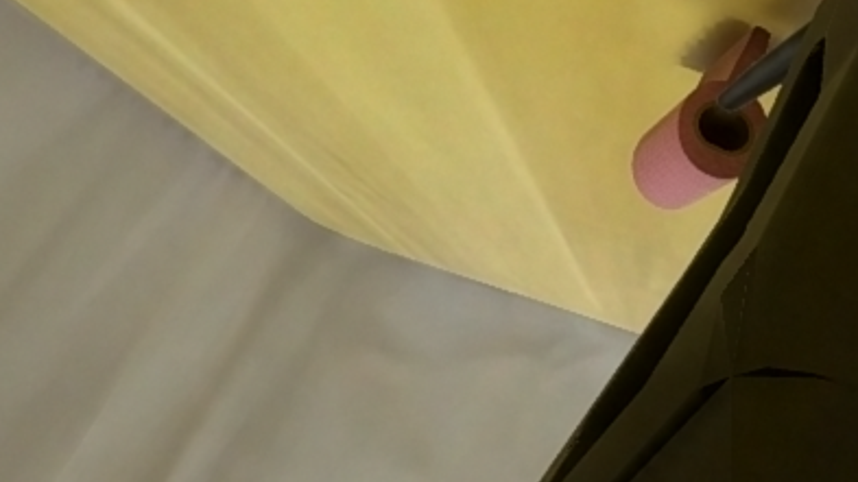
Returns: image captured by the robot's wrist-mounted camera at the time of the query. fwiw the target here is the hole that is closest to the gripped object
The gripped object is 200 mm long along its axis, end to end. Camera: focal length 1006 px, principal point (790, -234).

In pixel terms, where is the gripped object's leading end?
(724, 105)

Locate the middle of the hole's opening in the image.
(724, 128)

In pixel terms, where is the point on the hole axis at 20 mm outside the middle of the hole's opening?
(758, 103)

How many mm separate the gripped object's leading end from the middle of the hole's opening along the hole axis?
5.8 mm

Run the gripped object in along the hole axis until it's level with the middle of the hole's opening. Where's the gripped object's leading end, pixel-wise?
(715, 112)

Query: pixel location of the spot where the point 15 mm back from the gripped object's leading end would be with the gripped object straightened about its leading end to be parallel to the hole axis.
(750, 85)

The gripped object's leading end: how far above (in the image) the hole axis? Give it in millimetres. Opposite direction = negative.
2.7

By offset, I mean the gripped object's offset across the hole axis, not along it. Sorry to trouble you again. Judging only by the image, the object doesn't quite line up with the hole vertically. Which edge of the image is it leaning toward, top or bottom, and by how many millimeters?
Top, 2.7 mm

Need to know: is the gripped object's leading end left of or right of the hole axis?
Left

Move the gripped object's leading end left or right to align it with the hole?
Right

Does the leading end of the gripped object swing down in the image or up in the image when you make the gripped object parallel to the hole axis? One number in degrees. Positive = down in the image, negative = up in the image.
-1
